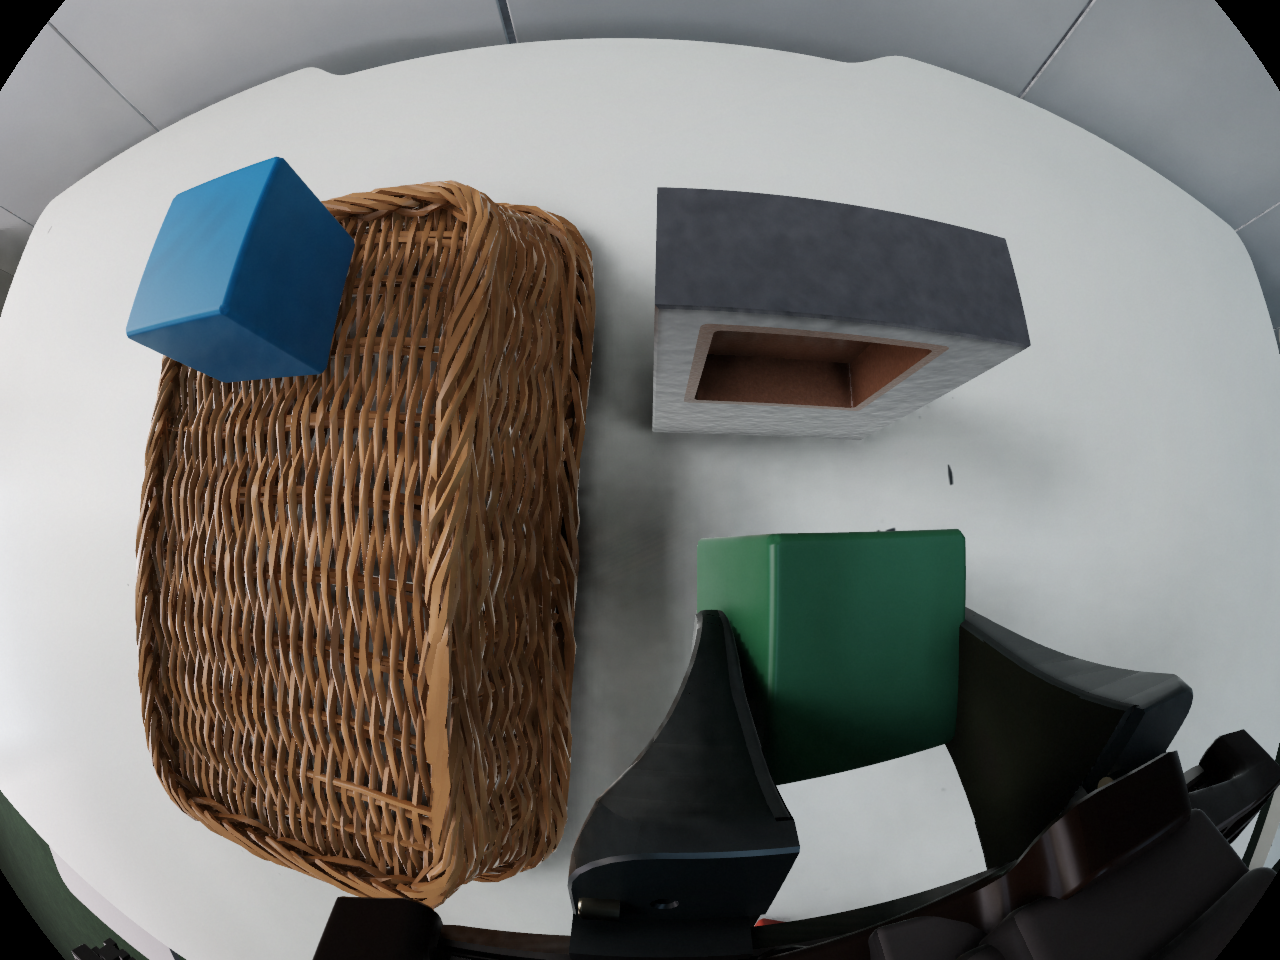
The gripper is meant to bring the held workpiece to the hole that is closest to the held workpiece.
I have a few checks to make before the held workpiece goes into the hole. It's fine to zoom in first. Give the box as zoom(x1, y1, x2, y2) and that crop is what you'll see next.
zoom(490, 220, 1140, 870)
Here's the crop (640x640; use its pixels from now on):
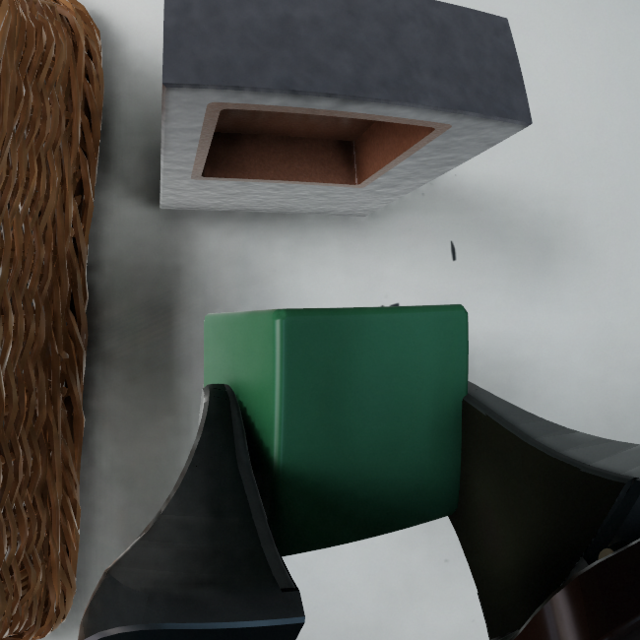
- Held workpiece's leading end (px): (326, 310)
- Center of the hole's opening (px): (305, 154)
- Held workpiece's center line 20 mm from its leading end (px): (326, 392)
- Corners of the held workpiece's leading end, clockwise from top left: (202, 313), (276, 308), (470, 303), (355, 311)
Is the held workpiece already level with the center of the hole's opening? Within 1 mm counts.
No
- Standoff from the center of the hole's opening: 41.4 mm
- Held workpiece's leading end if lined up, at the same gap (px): (308, 310)
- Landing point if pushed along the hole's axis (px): (322, 146)
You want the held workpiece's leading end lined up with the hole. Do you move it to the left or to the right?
Left
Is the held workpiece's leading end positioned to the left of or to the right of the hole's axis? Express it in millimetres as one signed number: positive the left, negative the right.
-4.6
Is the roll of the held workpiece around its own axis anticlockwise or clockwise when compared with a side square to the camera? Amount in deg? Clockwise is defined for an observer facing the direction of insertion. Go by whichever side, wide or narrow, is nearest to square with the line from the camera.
29.6° clockwise
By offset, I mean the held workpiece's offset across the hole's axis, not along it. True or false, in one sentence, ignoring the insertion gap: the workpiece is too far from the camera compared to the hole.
False, it is not too far from the camera.
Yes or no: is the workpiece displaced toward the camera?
Yes
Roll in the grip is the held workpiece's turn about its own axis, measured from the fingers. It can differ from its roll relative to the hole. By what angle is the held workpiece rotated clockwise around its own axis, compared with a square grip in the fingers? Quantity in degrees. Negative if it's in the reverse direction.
+9.3
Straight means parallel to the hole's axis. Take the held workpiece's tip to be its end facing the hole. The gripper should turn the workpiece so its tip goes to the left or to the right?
So the tip goes to the right.
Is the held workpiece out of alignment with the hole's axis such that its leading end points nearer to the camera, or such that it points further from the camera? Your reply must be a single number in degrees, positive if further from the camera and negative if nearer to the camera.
-0.6
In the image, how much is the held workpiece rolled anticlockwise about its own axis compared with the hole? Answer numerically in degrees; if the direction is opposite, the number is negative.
-10.5
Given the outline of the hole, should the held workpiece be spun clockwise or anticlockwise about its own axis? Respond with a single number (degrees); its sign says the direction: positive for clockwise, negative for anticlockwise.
-10.5
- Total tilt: 1.7°
